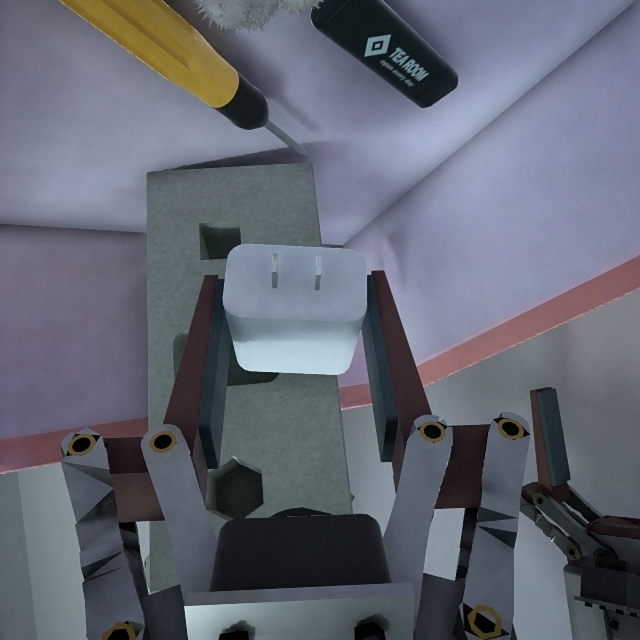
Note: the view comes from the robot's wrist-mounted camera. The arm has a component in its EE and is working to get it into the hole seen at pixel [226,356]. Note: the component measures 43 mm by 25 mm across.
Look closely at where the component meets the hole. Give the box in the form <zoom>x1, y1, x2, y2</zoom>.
<zoom>50, 90, 440, 480</zoom>
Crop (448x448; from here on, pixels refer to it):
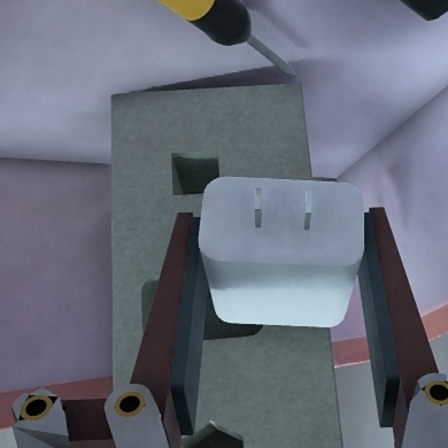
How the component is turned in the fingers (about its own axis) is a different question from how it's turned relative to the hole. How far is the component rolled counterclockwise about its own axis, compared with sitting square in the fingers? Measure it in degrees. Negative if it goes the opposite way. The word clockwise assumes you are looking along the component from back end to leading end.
-4
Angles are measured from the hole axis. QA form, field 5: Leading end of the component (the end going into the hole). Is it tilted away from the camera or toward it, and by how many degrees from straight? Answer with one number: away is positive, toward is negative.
-5°
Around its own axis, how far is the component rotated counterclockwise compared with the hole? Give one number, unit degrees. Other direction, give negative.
-8
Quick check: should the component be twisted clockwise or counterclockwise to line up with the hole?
counterclockwise
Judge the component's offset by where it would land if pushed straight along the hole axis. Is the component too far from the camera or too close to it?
Too close to the camera, by 6 mm.
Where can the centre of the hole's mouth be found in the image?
[202, 305]
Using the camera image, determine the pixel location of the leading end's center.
[281, 290]
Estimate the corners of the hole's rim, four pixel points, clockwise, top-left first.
[140, 276], [260, 267], [265, 334], [142, 345]
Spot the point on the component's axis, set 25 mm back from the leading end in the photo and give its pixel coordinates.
[282, 259]
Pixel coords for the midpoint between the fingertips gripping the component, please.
[282, 236]
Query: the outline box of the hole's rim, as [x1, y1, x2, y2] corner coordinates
[140, 267, 265, 345]
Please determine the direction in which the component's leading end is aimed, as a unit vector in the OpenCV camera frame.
[-0.05, 0.41, 0.91]
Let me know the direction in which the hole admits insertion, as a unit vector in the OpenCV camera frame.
[-0.06, 0.32, 0.95]
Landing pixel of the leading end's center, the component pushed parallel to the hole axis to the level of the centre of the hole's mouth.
[280, 308]
